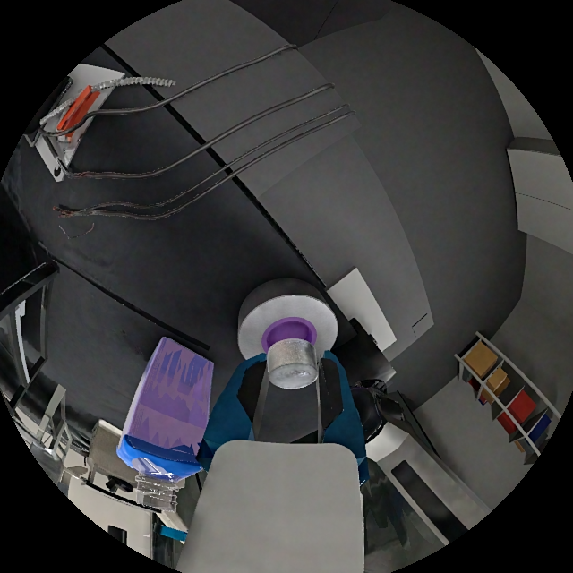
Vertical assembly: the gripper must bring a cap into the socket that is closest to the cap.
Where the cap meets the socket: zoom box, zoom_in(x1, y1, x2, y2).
zoom_in(240, 290, 350, 400)
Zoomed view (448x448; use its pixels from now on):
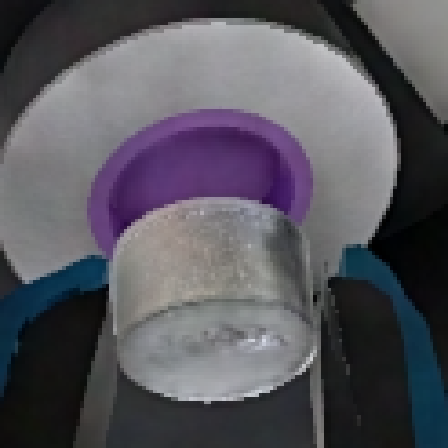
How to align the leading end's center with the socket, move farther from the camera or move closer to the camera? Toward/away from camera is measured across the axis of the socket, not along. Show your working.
Leading end at [210, 260], socket at [202, 204]
Gap along the axis ≈ 28.9 mm
Pushed straight in, it lands at [187, 176]
Its miss has a component of 30.6 px closer to the camera
Scale that way ≈ 3.17 px/mm
Offset = 30.6 / 3.17 = 9.7 mm
Answer: farther
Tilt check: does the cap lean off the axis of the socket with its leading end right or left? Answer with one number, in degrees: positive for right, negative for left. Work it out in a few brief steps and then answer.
Leading end at [210, 260]
20 mm back along its center line: [216, 341]
If it were straight, that would be at [230, 330]
The difference has a component of 16.6 px left
At about 5.23 px/mm, that's 16.6 / 5.23 = 3.2 mm
Its tail end leans asin(3.2 / 20) = 9° that way, so its leading end points right
Answer: 9
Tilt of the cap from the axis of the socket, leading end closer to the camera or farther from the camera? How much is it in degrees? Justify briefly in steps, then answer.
Leading end at [210, 260]
20 mm back along its center line: [216, 341]
If it were straight, that would be at [230, 330]
The difference has a component of 7.5 px farther from the camera
At about 3.25 px/mm, that's 7.5 / 3.25 = 2.3 mm
Its tail end leans asin(2.3 / 20) = 7° that way, so its leading end points closer to the camera
Answer: 7° closer
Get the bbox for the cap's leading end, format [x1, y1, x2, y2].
[113, 196, 307, 314]
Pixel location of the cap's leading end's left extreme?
[115, 274]
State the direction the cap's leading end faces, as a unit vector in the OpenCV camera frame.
[-0.04, -0.56, 0.83]
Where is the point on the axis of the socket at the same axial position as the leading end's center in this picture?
[227, 288]
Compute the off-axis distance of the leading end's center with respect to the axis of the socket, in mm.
9.8
